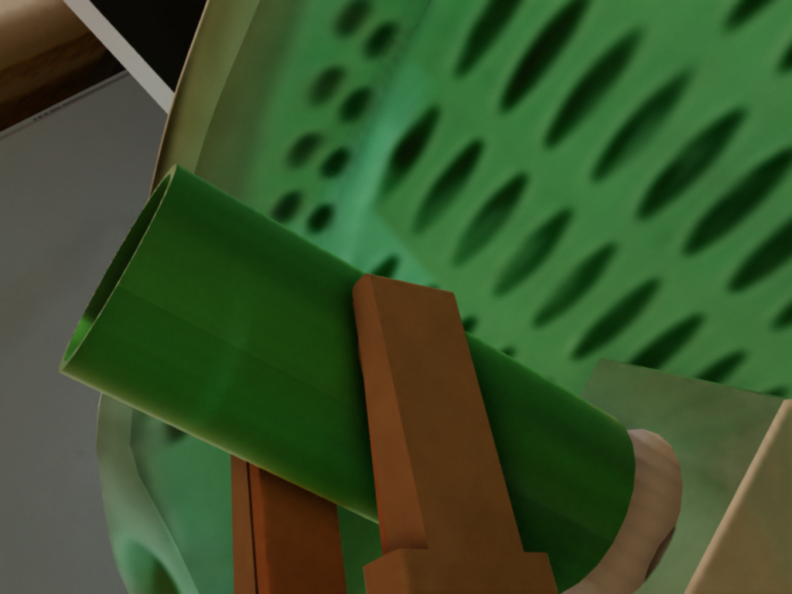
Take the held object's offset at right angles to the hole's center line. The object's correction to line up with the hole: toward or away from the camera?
Away

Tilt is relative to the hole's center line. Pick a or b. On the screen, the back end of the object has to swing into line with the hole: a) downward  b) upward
b

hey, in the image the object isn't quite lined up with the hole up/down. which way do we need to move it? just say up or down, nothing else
up

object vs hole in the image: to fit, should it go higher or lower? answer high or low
high
